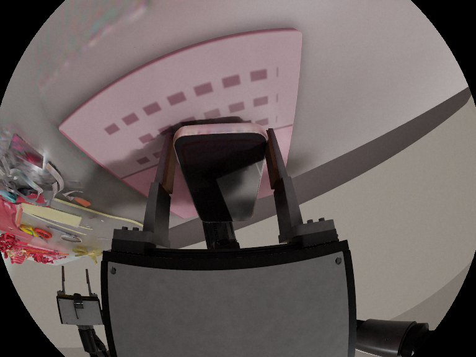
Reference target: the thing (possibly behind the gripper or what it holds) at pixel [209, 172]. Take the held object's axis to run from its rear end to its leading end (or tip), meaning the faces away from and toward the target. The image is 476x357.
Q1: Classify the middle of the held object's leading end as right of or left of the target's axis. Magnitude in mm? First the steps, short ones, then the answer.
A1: Leading end at (223, 183), target at (209, 172)
Gap along the axis ≈ 24.8 mm
Pushed straight on, it lands at (219, 165)
Its miss has a component of 11.5 px right
Scale that way ≈ 0.82 px/mm
Offset = 11.5 / 0.82 = 14.0 mm
So: right, 14.0 mm

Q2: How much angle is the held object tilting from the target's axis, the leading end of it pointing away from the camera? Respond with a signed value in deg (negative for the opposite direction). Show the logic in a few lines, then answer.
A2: If it were straight, the held object would be seen about 63° from end-on
It's seen about 55° from end-on
Its rear end leans 63 - 55 = 8° toward the camera, so its leading end points away from the camera
So: 8

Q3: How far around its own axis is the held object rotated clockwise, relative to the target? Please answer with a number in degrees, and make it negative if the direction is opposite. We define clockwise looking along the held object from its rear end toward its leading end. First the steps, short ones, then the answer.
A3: Across its leading end, its midline runs from (190, 184) to (256, 182)
Matched to the target, that would run from (192, 188) to (256, 178)
So it's rolled about 11° clockwise
So: 11

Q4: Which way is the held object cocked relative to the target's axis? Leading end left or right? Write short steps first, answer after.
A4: Leading end at (223, 183)
10 mm back along its center line: (223, 191)
If it were straight, that would be at (225, 191)
The difference has a component of 1.5 px left
At about 0.92 px/mm, that's 1.5 / 0.92 = 1.6 mm
Its rear end leans asin(1.6 / 10) = 9° that way, so its leading end points right
So: right

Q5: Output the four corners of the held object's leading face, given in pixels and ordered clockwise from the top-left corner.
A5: (172, 126), (267, 122), (250, 213), (201, 215)

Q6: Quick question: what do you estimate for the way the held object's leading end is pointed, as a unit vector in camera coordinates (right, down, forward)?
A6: [-0.07, -0.80, 0.60]

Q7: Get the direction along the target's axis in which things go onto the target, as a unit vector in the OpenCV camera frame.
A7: [-0.24, -0.85, 0.47]
